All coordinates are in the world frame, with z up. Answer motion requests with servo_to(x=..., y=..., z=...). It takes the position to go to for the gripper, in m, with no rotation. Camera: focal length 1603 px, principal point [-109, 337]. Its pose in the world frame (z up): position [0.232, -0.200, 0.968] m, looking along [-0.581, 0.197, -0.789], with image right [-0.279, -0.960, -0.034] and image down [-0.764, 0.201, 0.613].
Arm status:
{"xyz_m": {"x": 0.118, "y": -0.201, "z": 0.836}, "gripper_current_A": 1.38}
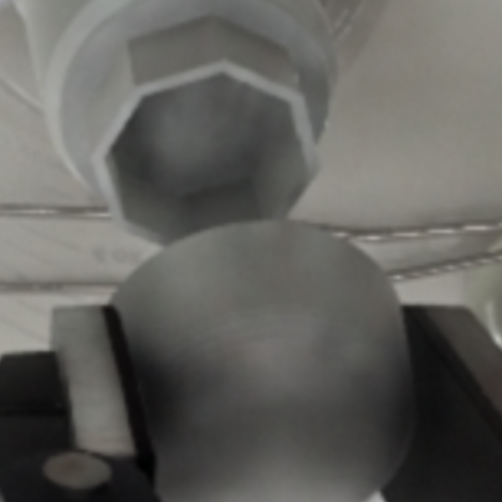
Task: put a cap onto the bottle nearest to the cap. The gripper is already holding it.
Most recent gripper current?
1.38 A

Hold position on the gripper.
servo_to(x=0.118, y=-0.201, z=0.836)
